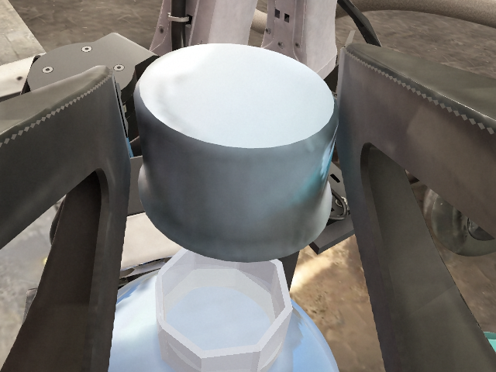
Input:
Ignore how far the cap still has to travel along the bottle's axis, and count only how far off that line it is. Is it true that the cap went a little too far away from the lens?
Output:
Yes

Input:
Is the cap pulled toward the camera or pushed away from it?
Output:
pushed

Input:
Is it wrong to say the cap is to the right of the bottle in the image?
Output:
No

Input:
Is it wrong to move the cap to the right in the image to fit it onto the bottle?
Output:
Yes

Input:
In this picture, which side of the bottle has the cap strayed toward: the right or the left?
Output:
It has strayed toward the right.

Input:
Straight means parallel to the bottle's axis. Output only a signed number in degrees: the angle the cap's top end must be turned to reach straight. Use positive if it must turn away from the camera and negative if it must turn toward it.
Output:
-4

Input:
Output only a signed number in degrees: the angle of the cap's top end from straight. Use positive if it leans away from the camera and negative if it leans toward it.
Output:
4

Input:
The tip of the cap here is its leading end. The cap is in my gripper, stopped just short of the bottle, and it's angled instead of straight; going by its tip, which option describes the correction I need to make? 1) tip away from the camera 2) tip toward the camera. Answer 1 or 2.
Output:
1
